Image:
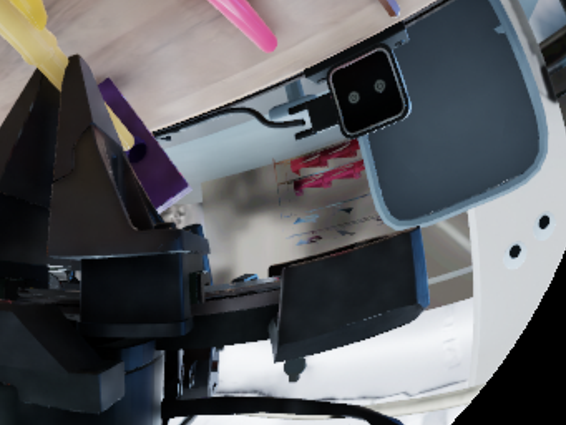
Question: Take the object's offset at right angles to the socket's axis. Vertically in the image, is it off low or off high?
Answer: High
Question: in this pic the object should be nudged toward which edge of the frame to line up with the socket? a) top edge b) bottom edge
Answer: b
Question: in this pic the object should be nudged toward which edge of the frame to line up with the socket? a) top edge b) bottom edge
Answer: b
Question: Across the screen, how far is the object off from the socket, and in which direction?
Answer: 2 mm to the left
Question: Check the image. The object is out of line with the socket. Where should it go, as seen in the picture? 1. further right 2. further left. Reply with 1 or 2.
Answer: 1
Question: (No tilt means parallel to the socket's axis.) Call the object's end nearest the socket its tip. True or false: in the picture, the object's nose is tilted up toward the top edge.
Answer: False
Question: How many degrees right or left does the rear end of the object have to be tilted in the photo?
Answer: 4.5° right.
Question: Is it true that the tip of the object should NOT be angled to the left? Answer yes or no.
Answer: no
